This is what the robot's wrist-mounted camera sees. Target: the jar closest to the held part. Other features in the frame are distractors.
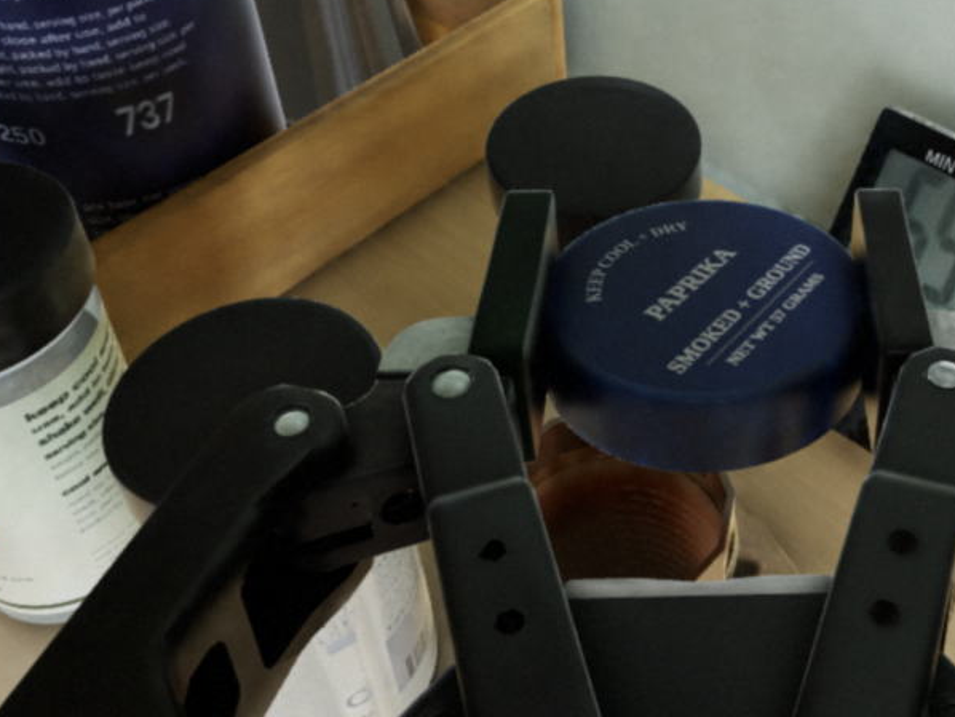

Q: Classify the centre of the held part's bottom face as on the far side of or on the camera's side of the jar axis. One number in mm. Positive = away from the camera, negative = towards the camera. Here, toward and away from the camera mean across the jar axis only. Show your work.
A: Leading end at (704, 356), jar at (612, 502)
Gap along the axis ≈ 42.8 mm
Pushed straight on, it lands at (700, 511)
Its miss has a component of 12.5 px towards the camera
Scale that way ≈ 4.89 px/mm
Offset = 12.5 / 4.89 = 2.6 mm
So: -2.6
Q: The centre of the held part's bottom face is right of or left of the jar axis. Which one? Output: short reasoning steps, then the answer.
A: Leading end at (704, 356), jar at (612, 502)
Gap along the axis ≈ 42.8 mm
Pushed straight on, it lands at (700, 511)
Its miss has a component of 87.5 px right
Scale that way ≈ 5.64 px/mm
Offset = 87.5 / 5.64 = 15.5 mm
So: right
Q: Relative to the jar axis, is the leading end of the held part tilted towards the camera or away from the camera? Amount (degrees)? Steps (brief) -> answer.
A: If it were straight, the held part would be seen about 40° from end-on
It's seen about 49° from end-on
Its tail end leans 49 - 40 = 9° away from the camera, so its leading end points towards the camera
So: towards, 9°
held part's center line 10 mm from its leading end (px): (704, 305)
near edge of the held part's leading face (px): (711, 474)
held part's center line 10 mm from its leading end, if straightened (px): (705, 313)
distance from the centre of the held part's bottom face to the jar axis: 15.7 mm
